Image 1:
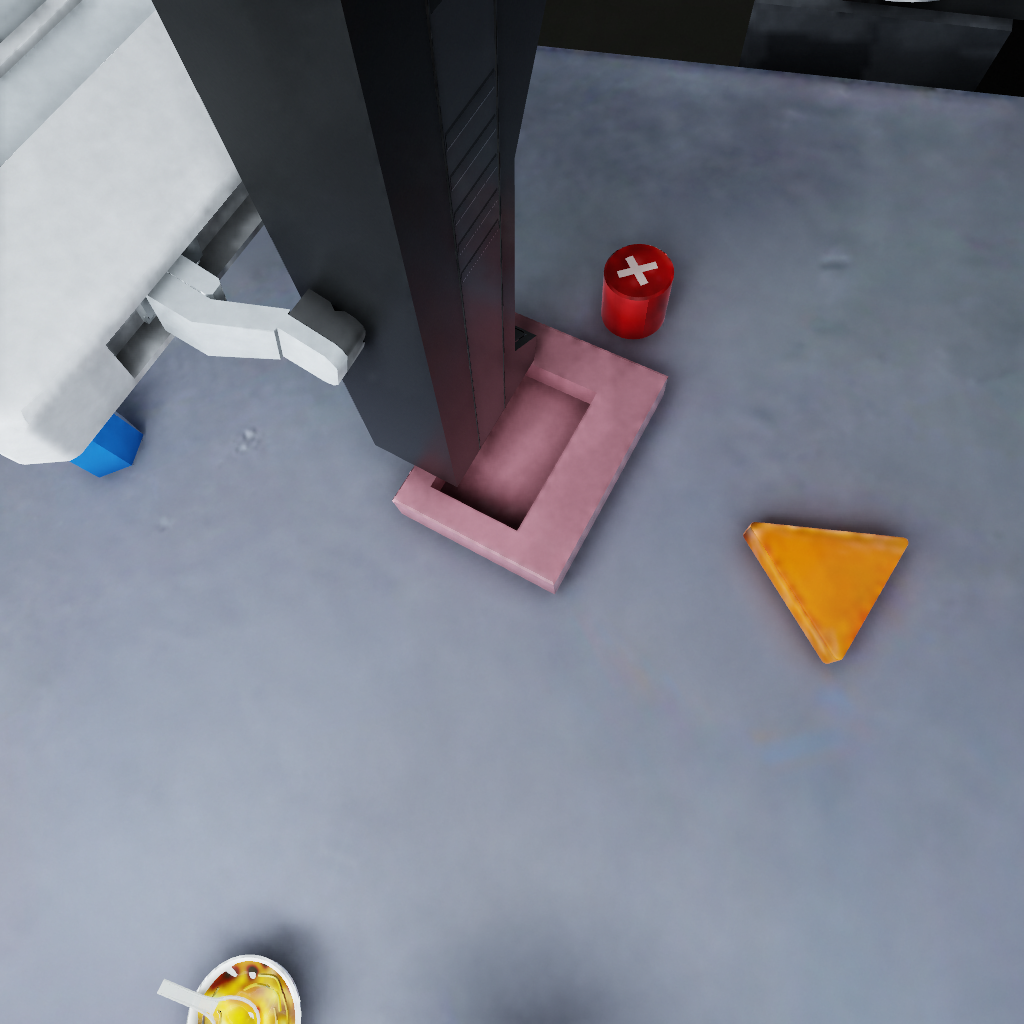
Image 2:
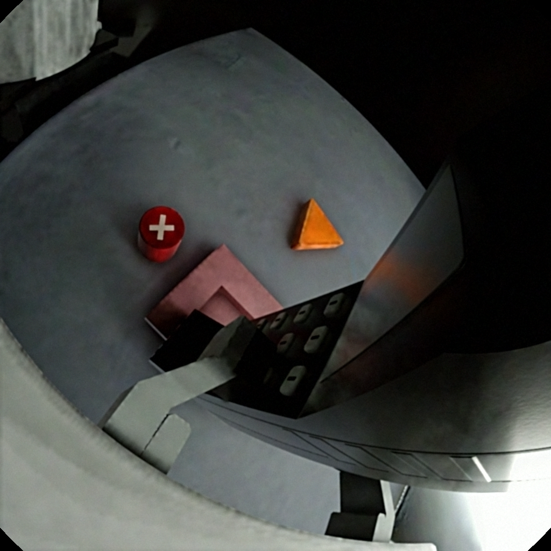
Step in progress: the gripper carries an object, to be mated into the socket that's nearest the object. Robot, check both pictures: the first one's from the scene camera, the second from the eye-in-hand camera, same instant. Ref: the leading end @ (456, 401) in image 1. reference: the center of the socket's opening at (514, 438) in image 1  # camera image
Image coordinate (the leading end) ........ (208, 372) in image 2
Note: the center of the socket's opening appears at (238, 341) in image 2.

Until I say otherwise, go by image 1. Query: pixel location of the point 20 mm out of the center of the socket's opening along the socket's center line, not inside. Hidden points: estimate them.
(510, 417)
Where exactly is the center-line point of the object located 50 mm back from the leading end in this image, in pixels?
(445, 337)
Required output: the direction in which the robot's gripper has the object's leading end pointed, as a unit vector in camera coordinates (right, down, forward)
[0.00, 0.30, 0.95]
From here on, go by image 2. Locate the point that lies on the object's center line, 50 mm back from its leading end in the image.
(240, 375)
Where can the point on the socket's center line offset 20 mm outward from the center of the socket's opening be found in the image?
(250, 341)
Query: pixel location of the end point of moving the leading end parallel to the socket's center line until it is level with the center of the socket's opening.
(207, 372)
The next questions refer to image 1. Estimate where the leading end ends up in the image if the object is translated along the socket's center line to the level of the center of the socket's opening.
(457, 405)
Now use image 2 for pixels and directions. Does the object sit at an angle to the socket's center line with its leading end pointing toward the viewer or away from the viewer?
toward
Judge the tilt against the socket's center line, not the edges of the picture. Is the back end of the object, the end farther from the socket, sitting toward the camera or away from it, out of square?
Away from it
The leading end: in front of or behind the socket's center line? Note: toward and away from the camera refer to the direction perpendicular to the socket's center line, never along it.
in front
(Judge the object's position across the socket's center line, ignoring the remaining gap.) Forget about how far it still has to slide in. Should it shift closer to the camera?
No
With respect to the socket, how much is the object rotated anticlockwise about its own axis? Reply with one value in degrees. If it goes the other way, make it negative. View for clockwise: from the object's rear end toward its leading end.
1
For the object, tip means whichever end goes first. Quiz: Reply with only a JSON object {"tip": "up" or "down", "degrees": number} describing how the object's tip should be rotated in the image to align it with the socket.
{"tip": "up", "degrees": 5}
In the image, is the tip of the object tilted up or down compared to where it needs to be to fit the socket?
down
